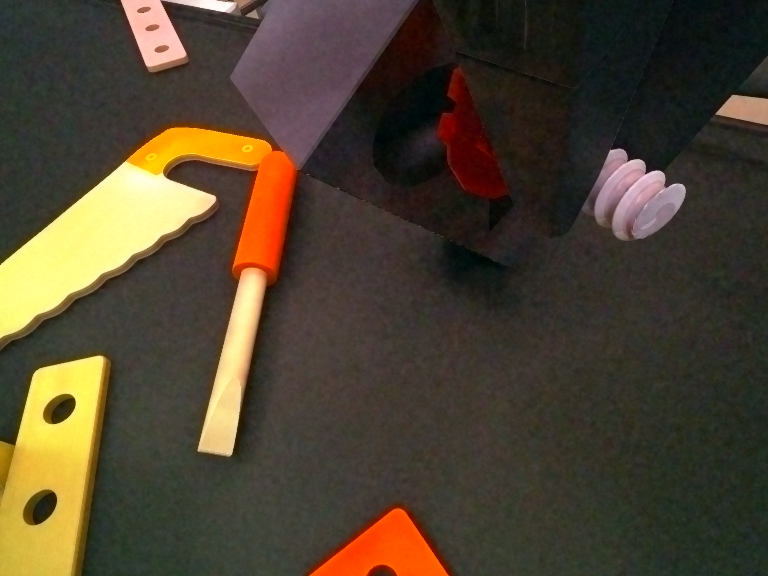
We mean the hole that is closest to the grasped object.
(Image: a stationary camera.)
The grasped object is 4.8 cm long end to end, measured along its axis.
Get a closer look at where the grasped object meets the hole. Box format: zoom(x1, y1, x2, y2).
zoom(310, 0, 720, 410)
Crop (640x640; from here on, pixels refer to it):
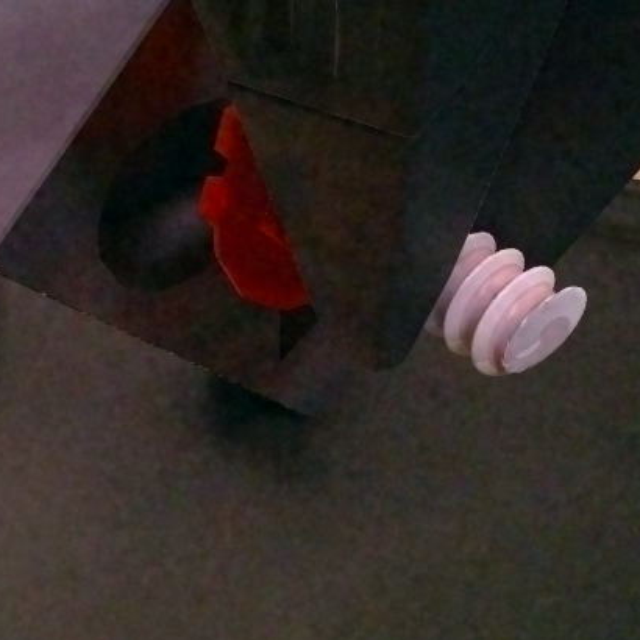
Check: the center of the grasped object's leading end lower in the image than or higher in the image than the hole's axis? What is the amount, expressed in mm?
higher, 12.8 mm
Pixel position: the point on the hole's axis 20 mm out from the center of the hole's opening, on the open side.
(260, 272)
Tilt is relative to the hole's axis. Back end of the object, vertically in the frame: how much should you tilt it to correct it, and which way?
2°, down
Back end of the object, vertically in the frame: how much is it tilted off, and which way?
2°, up
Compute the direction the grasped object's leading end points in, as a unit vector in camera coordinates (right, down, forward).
[-0.39, -0.64, 0.67]
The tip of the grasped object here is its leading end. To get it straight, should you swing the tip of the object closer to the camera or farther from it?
closer
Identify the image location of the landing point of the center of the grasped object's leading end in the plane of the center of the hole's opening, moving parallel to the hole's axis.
(226, 126)
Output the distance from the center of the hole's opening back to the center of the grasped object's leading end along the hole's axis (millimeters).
12.7 mm
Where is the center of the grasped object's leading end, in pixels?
(277, 165)
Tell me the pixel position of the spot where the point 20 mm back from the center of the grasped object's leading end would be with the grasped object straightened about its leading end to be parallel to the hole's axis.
(371, 240)
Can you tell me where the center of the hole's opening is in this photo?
(187, 204)
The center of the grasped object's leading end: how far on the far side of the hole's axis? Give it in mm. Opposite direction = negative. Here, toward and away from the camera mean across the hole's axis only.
-4.1
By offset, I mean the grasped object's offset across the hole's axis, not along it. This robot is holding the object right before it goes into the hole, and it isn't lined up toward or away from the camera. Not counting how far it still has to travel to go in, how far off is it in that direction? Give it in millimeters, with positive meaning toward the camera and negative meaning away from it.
+4.1 mm
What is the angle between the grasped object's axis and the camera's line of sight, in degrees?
41°
